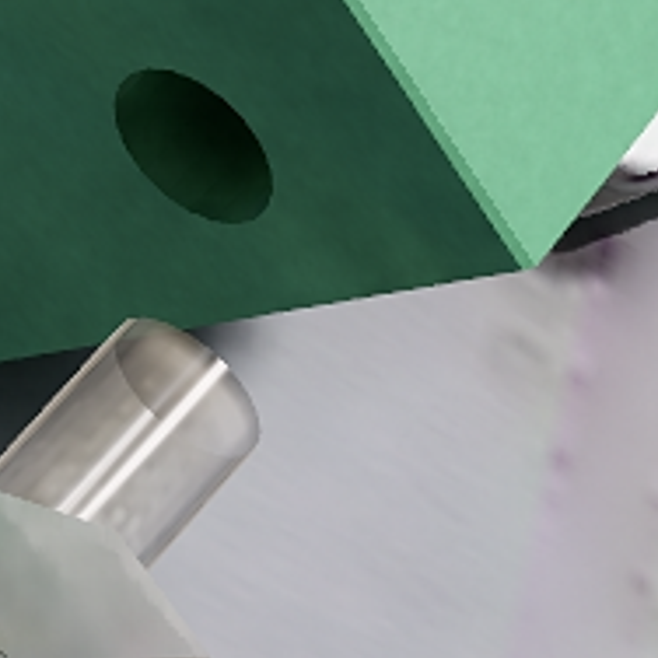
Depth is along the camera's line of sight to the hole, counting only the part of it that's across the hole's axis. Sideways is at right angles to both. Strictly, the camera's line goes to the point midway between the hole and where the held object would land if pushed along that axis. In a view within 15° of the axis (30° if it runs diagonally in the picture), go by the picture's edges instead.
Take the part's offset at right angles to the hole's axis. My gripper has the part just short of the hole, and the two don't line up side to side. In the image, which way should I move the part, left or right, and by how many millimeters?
Left, 9.6 mm
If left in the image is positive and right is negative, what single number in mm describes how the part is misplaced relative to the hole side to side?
-9.6 mm
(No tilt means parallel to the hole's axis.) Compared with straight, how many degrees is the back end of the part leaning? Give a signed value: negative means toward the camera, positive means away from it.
+3°
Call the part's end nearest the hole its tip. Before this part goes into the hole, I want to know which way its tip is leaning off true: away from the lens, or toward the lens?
Toward the lens
